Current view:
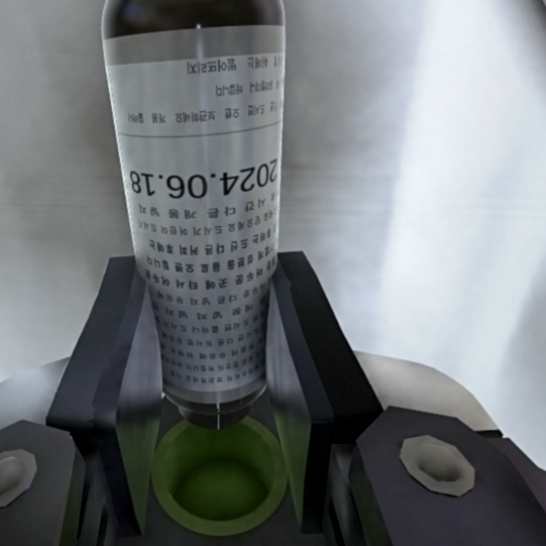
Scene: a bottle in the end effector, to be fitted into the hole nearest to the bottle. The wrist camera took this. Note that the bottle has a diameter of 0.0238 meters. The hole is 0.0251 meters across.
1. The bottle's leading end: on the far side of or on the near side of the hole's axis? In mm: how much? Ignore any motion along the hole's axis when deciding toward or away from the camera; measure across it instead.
3.3 mm to the far side

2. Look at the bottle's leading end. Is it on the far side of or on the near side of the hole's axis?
Far side
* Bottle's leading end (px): [214, 398]
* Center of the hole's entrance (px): [218, 463]
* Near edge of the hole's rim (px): [222, 521]
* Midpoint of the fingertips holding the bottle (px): [209, 298]
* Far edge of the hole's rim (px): [216, 418]
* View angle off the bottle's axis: 44°
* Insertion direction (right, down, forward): [0.07, 0.87, 0.48]
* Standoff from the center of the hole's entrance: 17.1 mm
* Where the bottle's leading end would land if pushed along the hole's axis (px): [217, 450]
